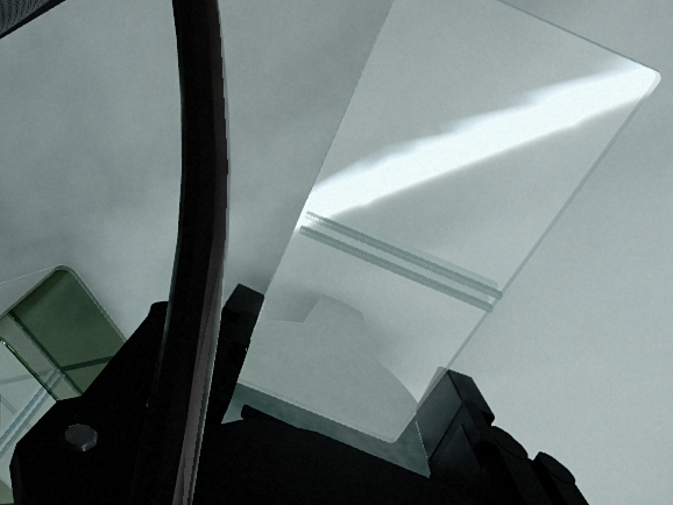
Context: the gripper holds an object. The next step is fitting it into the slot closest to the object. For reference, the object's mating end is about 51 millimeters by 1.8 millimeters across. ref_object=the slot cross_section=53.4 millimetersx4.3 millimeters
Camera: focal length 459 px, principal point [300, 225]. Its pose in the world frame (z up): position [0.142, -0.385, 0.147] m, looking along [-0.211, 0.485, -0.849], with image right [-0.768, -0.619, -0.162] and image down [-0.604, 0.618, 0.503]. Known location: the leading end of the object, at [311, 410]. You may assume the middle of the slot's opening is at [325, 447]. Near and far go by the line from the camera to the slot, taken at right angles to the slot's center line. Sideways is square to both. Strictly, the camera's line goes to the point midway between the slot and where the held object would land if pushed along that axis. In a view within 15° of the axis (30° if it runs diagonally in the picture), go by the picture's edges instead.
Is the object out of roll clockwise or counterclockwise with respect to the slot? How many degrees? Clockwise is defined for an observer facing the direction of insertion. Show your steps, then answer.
Across its leading end, its midline runs from [230, 377] to [391, 442]
Matched to the slot, that would run from [229, 378] to [391, 441]
So it's rolled about 1° clockwise
=> clockwise, 1°
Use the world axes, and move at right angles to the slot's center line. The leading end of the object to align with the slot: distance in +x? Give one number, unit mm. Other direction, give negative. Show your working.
Move right ≈ 9.6 mm, along [-0.87, -0.21, 0.45]
Move away from the camera ≈ 0.3 mm, along [-0.44, -0.11, -0.89]
x: 9.6 × -0.87 + 0.3 × -0.44 = -8.5 mm
=> -8.5
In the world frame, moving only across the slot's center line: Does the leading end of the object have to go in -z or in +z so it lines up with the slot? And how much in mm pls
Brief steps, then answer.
Move right ≈ 9.6 mm, along [-0.87, -0.21, 0.45]
Move away from the camera ≈ 0.3 mm, along [-0.44, -0.11, -0.89]
z: 9.6 × 0.45 + 0.3 × -0.89 = 4.1 mm
=> +z, 4.1 mm
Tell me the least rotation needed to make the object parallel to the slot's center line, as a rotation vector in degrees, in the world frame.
[-6, -1, -5]
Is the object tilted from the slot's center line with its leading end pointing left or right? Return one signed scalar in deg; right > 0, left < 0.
7
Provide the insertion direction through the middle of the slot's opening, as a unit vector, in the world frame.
[-0.24, 0.97, 0.00]
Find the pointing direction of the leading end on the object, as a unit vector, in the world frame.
[-0.31, 0.94, 0.10]
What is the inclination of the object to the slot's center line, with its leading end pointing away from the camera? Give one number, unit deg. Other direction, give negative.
-3
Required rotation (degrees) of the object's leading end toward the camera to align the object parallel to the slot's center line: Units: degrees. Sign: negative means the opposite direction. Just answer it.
-3
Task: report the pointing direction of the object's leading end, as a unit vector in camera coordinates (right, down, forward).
[-0.36, 0.82, 0.44]
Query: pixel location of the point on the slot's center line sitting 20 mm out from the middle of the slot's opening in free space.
[359, 410]
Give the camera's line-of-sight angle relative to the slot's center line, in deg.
40°
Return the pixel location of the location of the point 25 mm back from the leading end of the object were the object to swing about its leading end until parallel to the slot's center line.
[353, 358]
